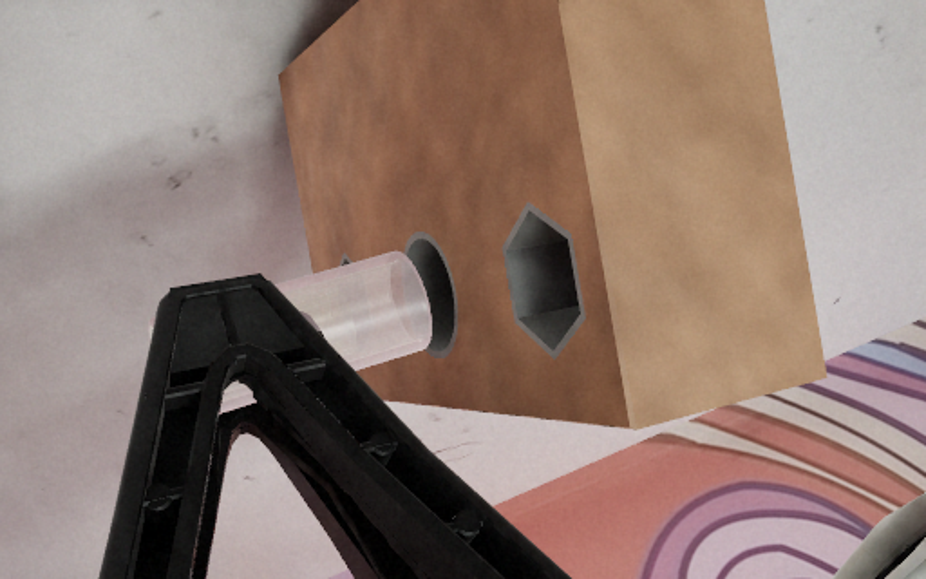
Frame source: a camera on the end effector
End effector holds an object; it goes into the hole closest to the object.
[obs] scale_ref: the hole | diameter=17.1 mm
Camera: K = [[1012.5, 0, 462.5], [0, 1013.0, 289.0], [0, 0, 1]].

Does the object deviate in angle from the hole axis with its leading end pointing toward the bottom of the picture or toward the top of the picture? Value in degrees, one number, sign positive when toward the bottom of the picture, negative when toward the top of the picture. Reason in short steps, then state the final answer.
Leading end at x=408, y=300
10 mm back along its center line: x=346, y=318
If it were straight, that would be at x=345, y=311
The difference has a component of 6.8 px toward the bottom of the picture
At about 6.94 px/mm, that's 6.8 / 6.94 = 1.0 mm
Its back end leans asin(1.0 / 10) = 6° that way, so its leading end points toward the top of the picture
Final answer: -6
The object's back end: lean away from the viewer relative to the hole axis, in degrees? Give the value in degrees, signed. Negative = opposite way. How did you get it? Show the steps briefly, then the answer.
Leading end at x=408, y=300
10 mm back along its center line: x=346, y=318
If it were straight, that would be at x=345, y=311
The difference has a component of 0.7 px away from the viewer
At about 2.28 px/mm, that's 0.7 / 2.28 = 0.3 mm
Its back end leans asin(0.3 / 10) = 2° that way, so its leading end points toward the viewer
Final answer: 2
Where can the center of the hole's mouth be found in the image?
x=428, y=295
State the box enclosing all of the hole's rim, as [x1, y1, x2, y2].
[404, 238, 454, 351]
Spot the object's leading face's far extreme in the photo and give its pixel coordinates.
x=391, y=303
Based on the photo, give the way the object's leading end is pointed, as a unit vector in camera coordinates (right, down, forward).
[0.88, -0.26, 0.41]
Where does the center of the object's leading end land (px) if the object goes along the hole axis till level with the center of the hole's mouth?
x=427, y=296
